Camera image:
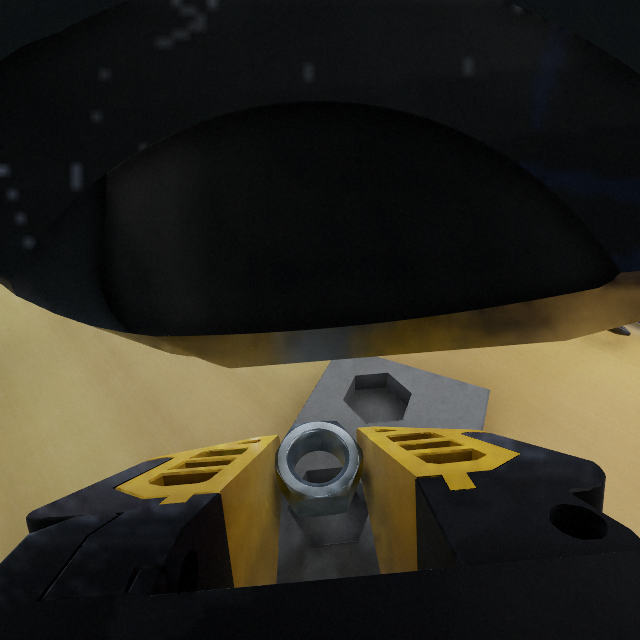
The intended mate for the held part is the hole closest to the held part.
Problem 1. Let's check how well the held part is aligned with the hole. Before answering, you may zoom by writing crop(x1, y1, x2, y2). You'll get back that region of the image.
crop(210, 370, 430, 590)
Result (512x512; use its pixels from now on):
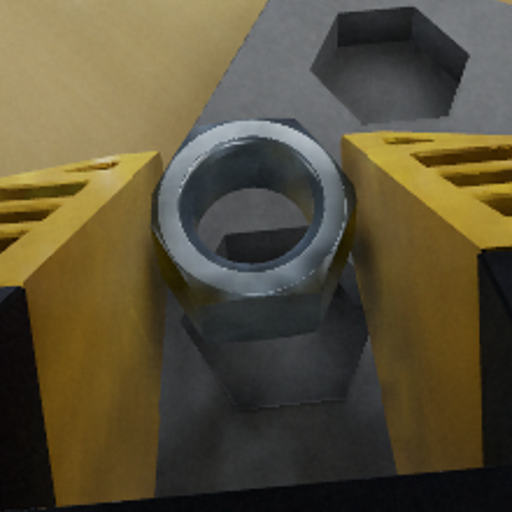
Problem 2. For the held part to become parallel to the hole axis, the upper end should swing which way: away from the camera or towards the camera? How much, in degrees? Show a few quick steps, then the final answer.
If it were straight, the held part would be seen about 28° from end-on
It's seen about 27° from end-on
Its upper end leans 28 - 27 = 1° towards the camera, so its bottom points away from the camera
Answer: 1 degree away
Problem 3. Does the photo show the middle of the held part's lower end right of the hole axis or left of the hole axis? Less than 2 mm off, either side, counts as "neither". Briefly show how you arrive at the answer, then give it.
Bottom at (253, 248), hole at (280, 310)
Gap along the axis ≈ 17.5 mm
Pushed straight in, it lands at (258, 313)
Its miss has a component of 22.1 px left
Scale that way ≈ 7.4 px/mm
Offset = 22.1 / 7.4 = 3.0 mm
Answer: Left
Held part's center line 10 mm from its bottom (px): (251, 207)
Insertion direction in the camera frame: [0.04, 0.76, 0.65]
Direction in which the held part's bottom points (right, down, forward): [0.02, 0.74, 0.67]
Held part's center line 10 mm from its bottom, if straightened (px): (250, 205)
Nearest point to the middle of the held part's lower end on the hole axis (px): (278, 246)
